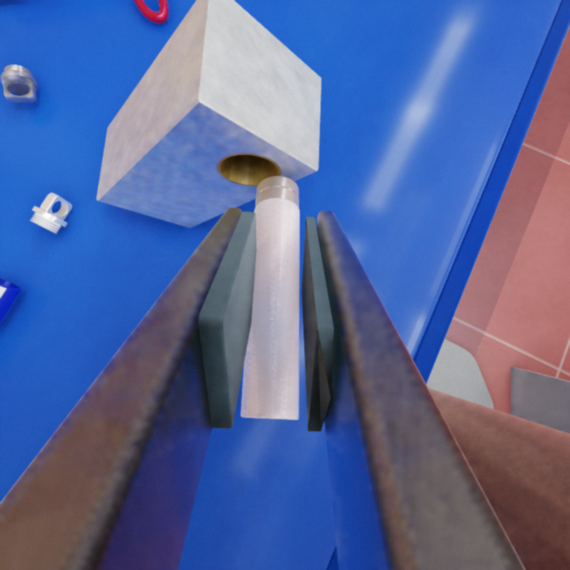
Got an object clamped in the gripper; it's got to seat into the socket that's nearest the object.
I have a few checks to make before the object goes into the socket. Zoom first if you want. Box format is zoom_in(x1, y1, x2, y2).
zoom_in(130, 130, 420, 420)
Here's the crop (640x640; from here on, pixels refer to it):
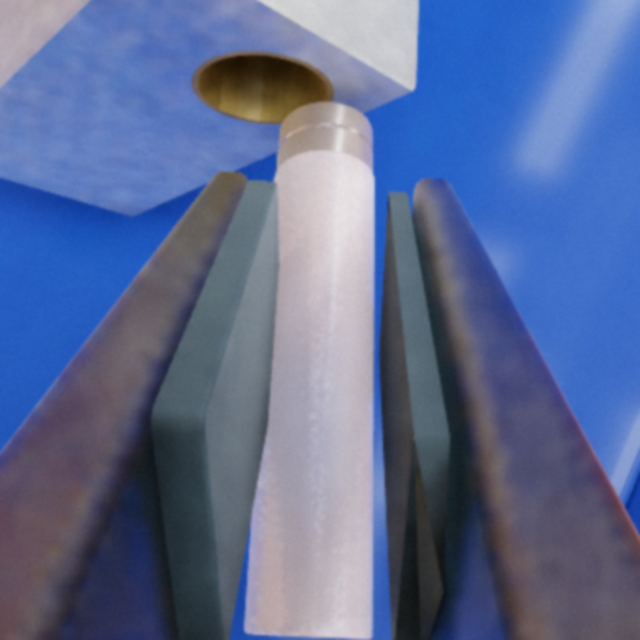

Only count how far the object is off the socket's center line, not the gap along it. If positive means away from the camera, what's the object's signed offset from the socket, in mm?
+2.2 mm

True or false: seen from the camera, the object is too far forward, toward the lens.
False

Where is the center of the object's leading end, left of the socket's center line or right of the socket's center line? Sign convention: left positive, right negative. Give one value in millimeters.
-8.3

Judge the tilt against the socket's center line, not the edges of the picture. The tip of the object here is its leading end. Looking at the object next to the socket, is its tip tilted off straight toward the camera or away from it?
Its tip is tilted off away from the camera.

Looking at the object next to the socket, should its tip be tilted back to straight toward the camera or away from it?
Its tip should be tilted back toward the camera.

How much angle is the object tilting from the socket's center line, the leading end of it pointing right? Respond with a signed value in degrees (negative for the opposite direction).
1.1
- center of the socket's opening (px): (263, 91)
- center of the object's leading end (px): (326, 125)
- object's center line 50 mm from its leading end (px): (300, 516)
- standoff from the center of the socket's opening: 2.7 mm
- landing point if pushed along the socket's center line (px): (327, 105)
